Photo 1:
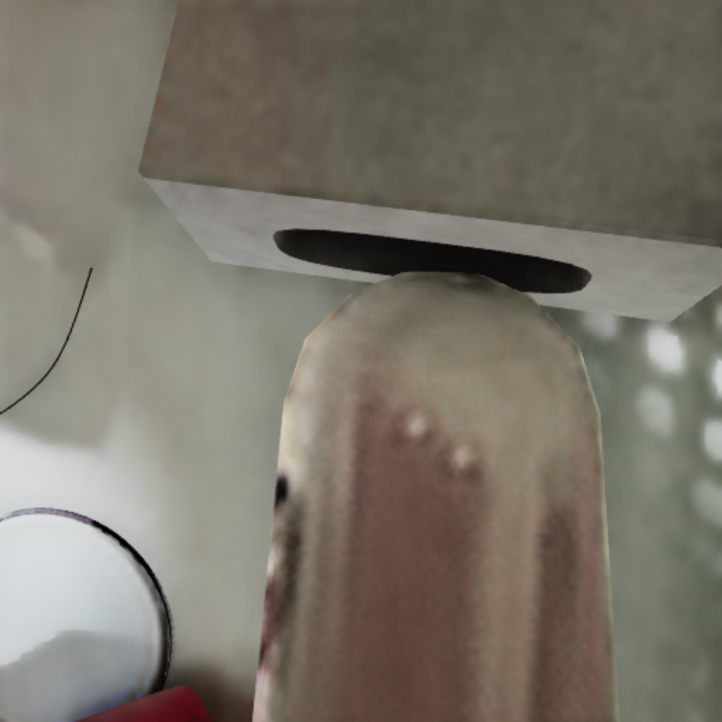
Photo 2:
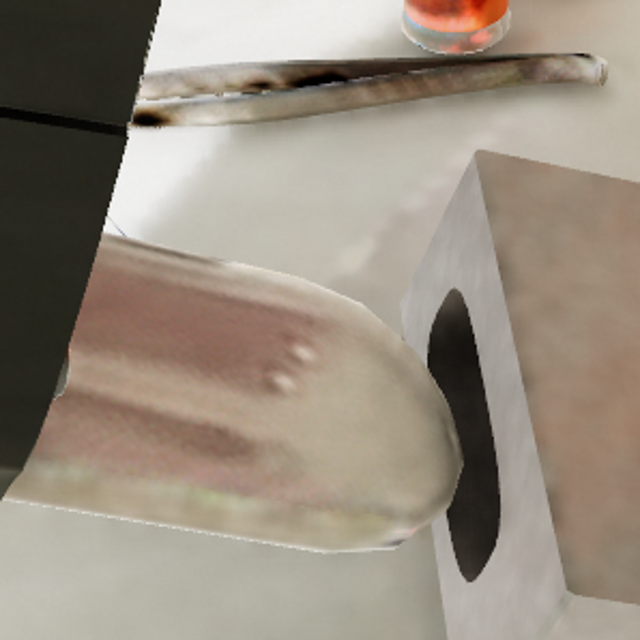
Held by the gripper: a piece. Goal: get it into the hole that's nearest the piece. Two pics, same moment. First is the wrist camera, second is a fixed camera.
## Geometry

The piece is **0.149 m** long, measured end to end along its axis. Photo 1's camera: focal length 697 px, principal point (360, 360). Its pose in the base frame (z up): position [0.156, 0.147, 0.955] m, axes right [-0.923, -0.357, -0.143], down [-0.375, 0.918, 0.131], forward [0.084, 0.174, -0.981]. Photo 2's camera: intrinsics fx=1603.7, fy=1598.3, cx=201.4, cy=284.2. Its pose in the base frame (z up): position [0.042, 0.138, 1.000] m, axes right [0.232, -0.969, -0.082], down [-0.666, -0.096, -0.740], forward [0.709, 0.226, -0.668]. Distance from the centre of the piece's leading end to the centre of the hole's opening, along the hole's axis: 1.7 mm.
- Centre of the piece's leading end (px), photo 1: (441, 278)
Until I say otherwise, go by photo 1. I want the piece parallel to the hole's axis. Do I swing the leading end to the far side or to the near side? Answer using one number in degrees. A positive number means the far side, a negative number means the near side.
-9
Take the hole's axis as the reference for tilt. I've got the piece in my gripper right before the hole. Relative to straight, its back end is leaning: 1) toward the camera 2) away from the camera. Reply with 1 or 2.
1
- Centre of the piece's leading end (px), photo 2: (448, 435)
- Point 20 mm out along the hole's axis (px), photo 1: (403, 430)
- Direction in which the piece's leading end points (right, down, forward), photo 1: [0.06, -0.94, 0.34]
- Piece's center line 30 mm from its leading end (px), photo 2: (189, 382)
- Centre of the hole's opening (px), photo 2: (460, 426)
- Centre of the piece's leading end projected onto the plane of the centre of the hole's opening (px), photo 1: (443, 264)
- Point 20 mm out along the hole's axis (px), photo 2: (281, 394)
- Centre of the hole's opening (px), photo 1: (428, 262)
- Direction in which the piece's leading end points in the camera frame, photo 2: [0.91, 0.21, 0.36]
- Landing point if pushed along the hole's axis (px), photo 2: (463, 437)
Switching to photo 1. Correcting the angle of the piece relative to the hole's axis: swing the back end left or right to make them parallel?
Left
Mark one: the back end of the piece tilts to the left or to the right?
right
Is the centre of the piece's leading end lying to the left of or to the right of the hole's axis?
Right
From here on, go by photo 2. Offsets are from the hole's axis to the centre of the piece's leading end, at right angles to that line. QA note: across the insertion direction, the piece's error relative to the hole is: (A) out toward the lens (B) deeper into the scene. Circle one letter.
A
